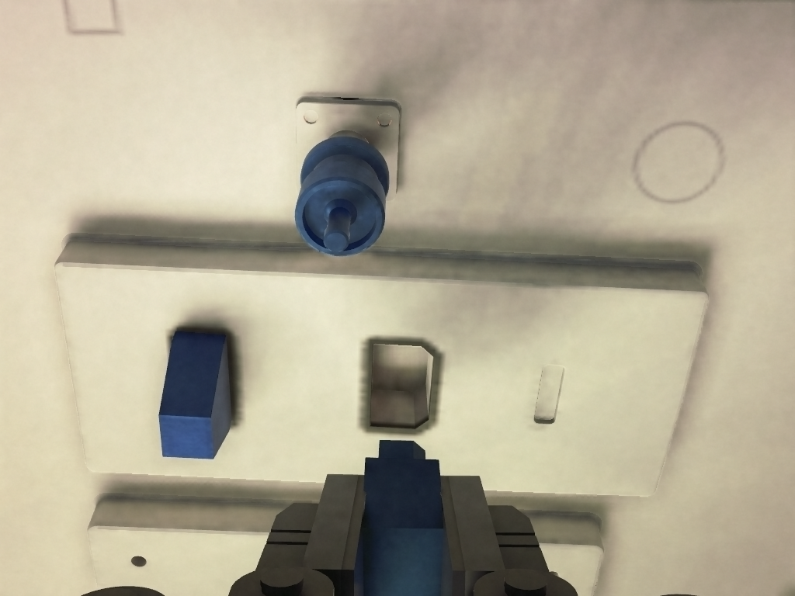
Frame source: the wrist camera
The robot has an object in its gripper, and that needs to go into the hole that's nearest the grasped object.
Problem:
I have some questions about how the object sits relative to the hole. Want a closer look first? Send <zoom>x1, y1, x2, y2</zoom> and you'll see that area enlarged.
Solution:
<zoom>220, 240, 570, 590</zoom>
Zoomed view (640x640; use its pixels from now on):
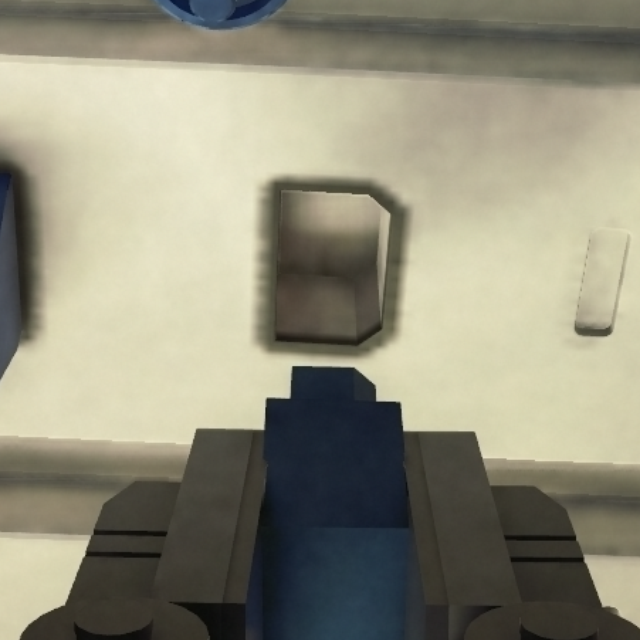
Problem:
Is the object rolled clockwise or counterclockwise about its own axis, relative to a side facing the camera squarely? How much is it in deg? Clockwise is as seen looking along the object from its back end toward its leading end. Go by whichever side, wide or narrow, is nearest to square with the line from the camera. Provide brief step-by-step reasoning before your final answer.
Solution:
Across its leading end, its midline runs from [290, 439] to [374, 440]
Square to the camera, that would run from [290, 439] to [374, 439]
So it's rolled about 1° clockwise
Answer: Clockwise, 1 degree
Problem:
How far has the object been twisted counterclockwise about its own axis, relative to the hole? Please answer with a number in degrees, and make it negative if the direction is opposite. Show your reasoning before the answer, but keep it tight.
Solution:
Across its leading end, its midline runs from [290, 439] to [374, 440]
Matched to the hole, that would run from [290, 437] to [374, 441]
So it's rolled about 3° counterclockwise
Answer: 3
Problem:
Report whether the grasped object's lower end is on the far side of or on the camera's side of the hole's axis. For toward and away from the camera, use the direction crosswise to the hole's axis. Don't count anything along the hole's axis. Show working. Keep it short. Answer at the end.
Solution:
Leading end at [332, 439], hole at [331, 270]
Gap along the axis ≈ 21.3 mm
Pushed straight in, it lands at [332, 297]
Its miss has a component of 26.5 px away from the camera
Scale that way ≈ 7.52 px/mm
Offset = 26.5 / 7.52 = 3.5 mm
Answer: Far side
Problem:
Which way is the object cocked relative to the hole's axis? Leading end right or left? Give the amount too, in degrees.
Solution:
0 degrees
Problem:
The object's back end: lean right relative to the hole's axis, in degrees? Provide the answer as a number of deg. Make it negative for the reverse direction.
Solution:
0
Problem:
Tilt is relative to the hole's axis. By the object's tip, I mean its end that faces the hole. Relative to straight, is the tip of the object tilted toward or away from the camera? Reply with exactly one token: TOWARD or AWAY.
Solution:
AWAY
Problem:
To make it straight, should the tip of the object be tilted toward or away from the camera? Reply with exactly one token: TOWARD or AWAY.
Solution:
TOWARD
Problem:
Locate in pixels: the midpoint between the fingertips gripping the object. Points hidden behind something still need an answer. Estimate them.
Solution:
[334, 567]
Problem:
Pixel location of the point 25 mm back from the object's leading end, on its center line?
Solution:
[332, 624]
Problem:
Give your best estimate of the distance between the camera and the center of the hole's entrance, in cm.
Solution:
17.9 cm
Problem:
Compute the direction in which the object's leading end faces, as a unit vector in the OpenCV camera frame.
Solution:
[0.00, -0.43, 0.90]
